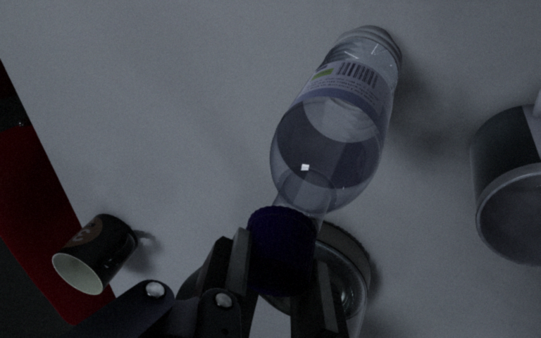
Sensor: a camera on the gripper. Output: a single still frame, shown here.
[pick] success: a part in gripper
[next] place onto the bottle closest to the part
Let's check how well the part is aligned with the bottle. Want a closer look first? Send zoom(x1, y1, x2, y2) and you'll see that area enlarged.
zoom(150, 100, 380, 330)
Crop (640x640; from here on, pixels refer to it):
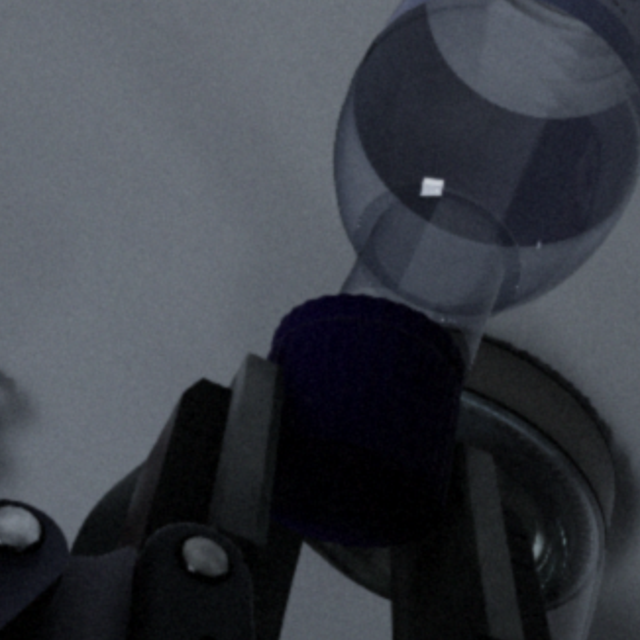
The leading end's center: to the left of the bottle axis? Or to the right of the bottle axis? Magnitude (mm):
Left, 3.4 mm
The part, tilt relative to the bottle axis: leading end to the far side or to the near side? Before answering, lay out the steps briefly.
If it were straight, the part would be seen about 47° from end-on
It's seen about 54° from end-on
Its back end leans 54 - 47 = 7° to the far side, so its leading end points to the near side
So: Near side
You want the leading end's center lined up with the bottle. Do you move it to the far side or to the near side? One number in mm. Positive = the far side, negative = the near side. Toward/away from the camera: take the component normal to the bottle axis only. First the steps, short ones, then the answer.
Leading end at [369, 354], bottle at [434, 260]
Gap along the axis ≈ 31.8 mm
Pushed straight on, it lands at [425, 233]
Its miss has a component of 20.4 px to the near side
Scale that way ≈ 4.25 px/mm
Offset = 20.4 / 4.25 = 4.8 mm
So: 4.8
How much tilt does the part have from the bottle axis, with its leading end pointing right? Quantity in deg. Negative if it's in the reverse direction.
-10
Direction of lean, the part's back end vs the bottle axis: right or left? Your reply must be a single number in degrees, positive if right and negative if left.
10
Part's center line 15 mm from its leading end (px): [350, 436]
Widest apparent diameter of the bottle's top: 174 px
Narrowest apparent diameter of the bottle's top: 130 px
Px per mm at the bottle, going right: 5.6
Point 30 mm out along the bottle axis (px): [384, 374]
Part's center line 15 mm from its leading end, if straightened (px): [336, 423]
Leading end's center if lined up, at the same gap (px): [380, 382]
